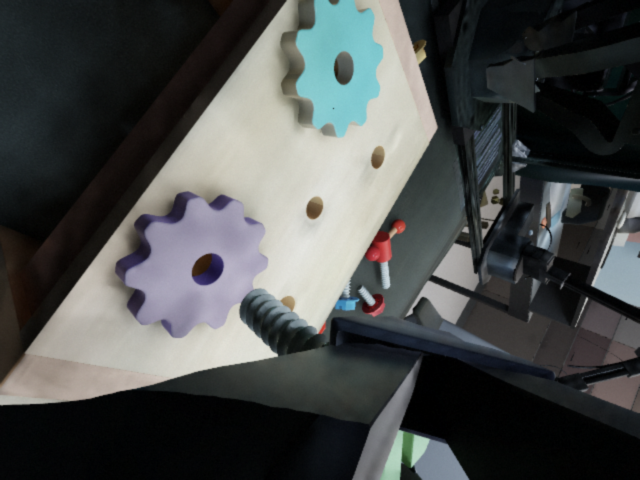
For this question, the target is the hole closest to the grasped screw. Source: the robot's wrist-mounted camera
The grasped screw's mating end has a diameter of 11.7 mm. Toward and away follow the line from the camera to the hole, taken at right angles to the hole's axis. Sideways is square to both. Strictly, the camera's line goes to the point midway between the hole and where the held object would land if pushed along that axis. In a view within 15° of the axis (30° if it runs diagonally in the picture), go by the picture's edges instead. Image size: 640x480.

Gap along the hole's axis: 24 mm
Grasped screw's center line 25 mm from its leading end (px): [302, 343]
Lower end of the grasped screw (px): [253, 302]
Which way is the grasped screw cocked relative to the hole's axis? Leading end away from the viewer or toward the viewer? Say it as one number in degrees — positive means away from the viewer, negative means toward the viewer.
4.4
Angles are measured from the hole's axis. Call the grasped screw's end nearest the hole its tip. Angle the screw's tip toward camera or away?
toward
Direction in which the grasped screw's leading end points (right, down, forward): [-0.65, -0.30, 0.70]
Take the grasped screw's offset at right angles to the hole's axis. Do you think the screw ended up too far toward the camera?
No
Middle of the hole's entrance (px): [208, 269]
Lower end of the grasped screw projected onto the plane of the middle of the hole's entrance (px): [214, 273]
